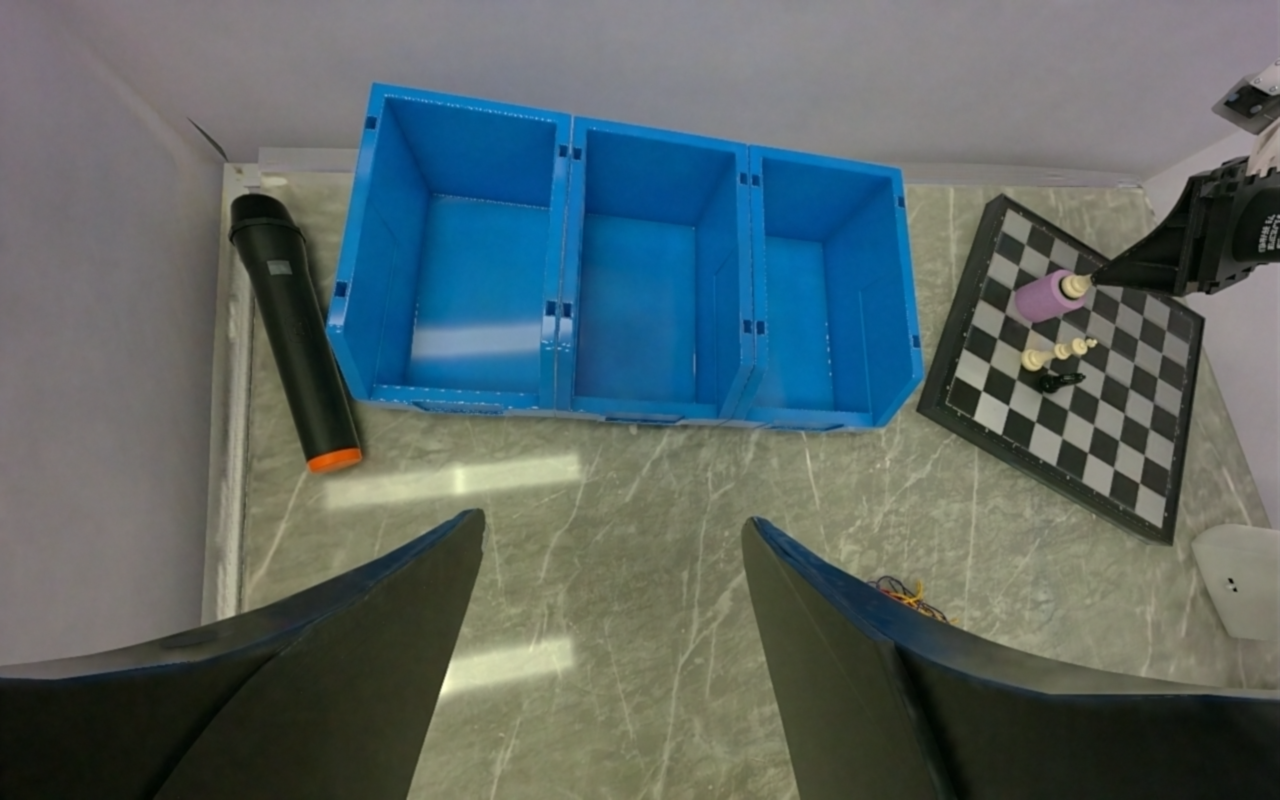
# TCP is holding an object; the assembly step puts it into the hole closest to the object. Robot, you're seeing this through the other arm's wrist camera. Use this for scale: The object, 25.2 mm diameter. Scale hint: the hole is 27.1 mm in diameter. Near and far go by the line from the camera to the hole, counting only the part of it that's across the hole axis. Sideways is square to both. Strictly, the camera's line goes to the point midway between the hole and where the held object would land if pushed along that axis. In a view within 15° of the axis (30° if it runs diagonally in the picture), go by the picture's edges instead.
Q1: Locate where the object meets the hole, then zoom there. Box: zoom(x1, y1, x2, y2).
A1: zoom(1010, 250, 1110, 350)
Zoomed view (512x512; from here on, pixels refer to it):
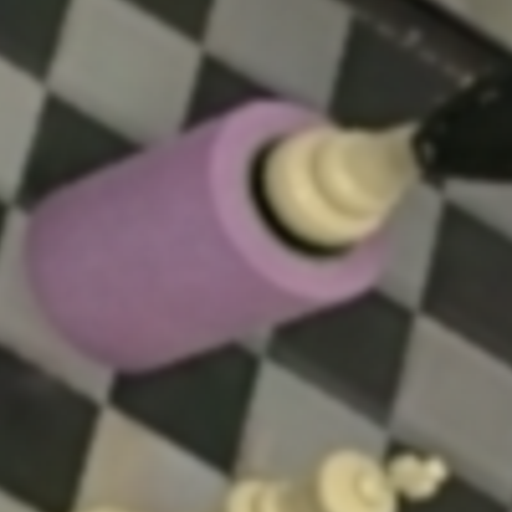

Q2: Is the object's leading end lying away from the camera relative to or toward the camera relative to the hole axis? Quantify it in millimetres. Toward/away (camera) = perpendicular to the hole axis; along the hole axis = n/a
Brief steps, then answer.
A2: Leading end at [315, 191], hole at [303, 198]
Gap along the axis ≈ 1.1 mm
Pushed straight in, it lands at [309, 193]
Its miss has a component of 8.2 px away from the camera
Scale that way ≈ 3.42 px/mm
Offset = 8.2 / 3.42 = 2.4 mm
=> Away, 2.4 mm
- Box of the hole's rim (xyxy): [249, 140, 356, 257]
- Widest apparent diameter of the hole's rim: 129 px
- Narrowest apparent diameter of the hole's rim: 91 px
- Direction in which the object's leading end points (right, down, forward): [-0.12, 0.20, 0.97]
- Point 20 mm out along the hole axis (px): [411, 155]
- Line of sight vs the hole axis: 58°
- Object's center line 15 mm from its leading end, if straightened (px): [396, 158]
